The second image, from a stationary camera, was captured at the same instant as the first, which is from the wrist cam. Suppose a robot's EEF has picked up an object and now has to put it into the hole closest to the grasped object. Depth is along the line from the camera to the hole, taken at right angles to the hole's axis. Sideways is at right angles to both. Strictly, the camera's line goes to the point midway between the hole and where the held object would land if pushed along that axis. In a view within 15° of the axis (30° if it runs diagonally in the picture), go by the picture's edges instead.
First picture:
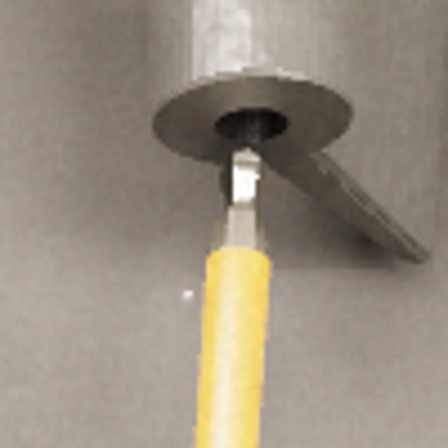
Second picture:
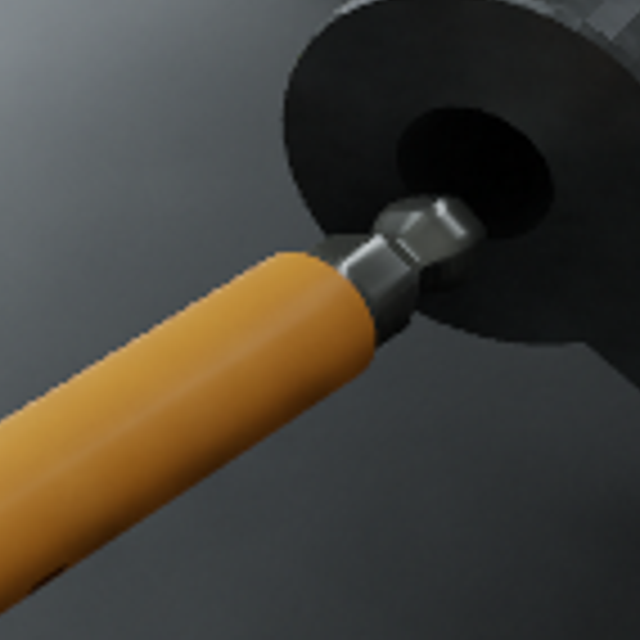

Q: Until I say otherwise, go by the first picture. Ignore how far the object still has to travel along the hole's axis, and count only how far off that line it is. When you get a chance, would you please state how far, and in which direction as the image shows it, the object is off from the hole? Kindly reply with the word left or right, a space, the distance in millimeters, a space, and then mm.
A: left 0.7 mm
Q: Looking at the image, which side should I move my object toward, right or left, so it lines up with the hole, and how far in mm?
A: Right, 0.7 mm
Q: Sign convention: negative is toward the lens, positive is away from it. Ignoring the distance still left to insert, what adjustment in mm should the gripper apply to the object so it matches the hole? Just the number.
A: -2.0
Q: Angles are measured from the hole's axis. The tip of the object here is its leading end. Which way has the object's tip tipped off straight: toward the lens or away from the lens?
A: Away from the lens, by 8°.
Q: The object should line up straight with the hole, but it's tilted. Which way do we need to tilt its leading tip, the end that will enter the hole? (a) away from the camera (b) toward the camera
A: b
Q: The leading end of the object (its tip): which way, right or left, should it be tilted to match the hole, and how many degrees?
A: Left, 4°
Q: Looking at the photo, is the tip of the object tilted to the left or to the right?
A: To the right.
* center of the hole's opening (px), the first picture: [251, 125]
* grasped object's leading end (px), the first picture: [245, 157]
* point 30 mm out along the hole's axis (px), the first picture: [249, 399]
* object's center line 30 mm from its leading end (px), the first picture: [228, 416]
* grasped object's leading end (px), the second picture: [453, 227]
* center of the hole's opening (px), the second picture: [472, 174]
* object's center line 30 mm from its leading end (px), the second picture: [76, 469]
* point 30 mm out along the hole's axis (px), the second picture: [159, 477]
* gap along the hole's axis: 2.5 mm
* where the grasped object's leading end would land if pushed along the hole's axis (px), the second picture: [476, 205]
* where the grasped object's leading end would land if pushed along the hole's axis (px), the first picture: [245, 133]
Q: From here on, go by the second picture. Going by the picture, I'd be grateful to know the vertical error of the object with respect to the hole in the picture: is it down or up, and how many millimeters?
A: Down, 1.3 mm
